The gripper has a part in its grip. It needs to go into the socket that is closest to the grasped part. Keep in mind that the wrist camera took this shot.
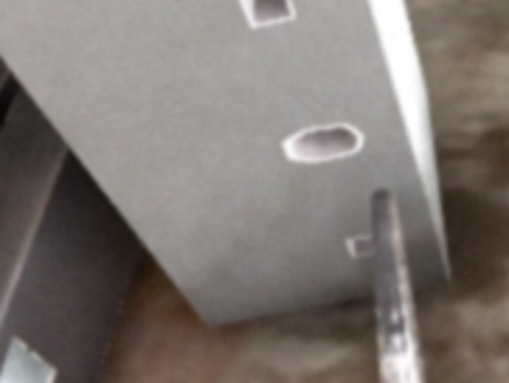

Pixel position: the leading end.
[382, 190]
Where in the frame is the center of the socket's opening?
[324, 143]
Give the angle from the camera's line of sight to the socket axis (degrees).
51
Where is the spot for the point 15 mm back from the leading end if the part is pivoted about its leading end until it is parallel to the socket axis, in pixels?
[390, 272]
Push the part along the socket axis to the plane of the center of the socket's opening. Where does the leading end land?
[378, 147]
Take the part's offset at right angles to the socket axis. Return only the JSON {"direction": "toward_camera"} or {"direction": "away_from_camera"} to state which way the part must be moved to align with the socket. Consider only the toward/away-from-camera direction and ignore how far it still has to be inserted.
{"direction": "toward_camera"}
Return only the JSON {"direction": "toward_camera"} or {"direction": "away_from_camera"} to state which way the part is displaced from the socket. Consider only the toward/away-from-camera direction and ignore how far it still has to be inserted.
{"direction": "away_from_camera"}
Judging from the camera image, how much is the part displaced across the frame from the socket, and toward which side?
8.3 mm toward the right
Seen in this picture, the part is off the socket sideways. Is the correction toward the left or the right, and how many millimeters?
Toward the left, 8.3 mm
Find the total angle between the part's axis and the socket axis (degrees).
2
